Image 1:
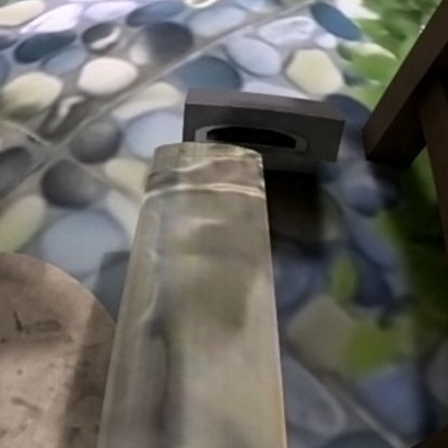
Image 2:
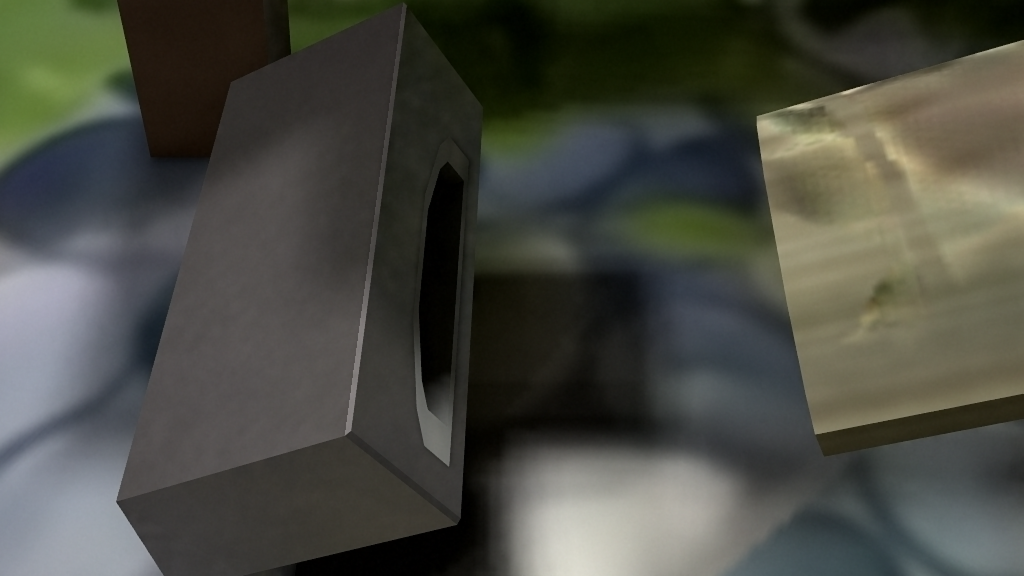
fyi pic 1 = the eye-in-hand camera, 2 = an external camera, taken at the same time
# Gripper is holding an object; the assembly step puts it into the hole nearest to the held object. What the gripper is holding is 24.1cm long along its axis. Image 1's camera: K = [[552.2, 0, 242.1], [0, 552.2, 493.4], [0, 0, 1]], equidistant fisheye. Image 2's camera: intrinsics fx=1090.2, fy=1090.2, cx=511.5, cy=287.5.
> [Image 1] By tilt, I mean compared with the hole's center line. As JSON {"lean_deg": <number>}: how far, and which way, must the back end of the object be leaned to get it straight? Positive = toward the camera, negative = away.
{"lean_deg": 6}
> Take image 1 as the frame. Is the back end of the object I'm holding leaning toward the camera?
No.
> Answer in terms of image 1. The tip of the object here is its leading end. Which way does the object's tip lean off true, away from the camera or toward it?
Toward
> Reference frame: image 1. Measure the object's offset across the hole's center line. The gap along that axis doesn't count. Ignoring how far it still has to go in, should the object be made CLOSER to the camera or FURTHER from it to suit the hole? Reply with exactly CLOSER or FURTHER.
FURTHER
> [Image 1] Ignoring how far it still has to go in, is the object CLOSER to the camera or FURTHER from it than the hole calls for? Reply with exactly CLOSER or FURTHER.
CLOSER
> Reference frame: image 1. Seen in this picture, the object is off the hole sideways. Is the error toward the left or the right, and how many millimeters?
Toward the left, 20.9 mm
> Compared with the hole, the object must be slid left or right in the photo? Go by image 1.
Right
